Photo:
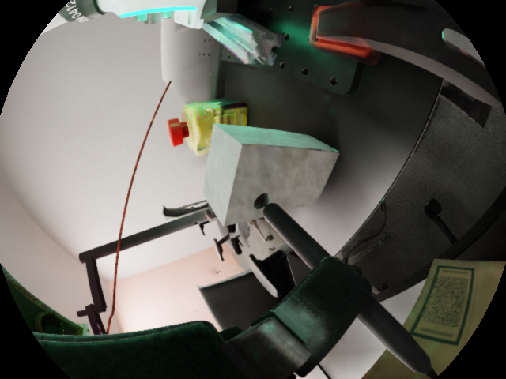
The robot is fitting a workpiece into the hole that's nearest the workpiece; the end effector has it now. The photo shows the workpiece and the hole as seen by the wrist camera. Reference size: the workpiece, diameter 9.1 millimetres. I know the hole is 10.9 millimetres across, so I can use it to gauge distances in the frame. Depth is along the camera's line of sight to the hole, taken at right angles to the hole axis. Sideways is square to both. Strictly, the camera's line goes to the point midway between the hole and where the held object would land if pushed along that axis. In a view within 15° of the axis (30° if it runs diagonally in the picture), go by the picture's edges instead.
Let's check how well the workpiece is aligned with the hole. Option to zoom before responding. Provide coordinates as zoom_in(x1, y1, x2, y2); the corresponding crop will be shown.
zoom_in(220, 170, 320, 270)
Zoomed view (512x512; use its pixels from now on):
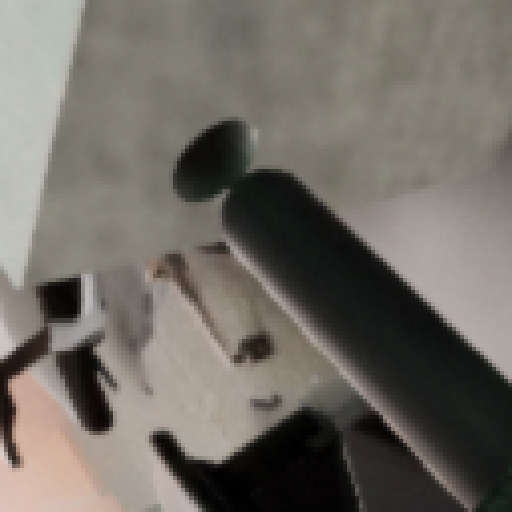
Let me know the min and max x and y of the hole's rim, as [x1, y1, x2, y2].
[173, 118, 258, 202]
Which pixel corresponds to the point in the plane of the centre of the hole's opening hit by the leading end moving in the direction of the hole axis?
[196, 142]
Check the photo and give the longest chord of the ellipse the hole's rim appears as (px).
102
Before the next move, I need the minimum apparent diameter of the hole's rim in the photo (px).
60
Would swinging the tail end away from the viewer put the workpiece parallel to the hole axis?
yes
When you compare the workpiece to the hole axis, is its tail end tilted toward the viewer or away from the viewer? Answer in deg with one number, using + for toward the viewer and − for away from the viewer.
4
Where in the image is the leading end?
[250, 199]
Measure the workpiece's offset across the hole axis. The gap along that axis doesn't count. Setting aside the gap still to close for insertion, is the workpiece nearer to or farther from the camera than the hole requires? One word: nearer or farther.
nearer
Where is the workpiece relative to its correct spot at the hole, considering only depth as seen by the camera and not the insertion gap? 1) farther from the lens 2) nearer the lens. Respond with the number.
2
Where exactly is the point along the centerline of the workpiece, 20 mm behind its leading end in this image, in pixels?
[381, 334]
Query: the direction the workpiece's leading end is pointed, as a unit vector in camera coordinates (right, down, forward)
[-0.50, -0.50, 0.71]
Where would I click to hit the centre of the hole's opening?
[216, 161]
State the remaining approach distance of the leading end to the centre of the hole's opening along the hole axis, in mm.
9.5 mm
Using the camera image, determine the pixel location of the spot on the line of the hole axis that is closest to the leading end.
[268, 216]
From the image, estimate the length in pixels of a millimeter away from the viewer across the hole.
5.5
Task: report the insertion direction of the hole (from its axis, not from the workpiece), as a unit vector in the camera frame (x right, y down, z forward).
[-0.53, -0.55, 0.65]
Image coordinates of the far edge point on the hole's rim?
[236, 182]
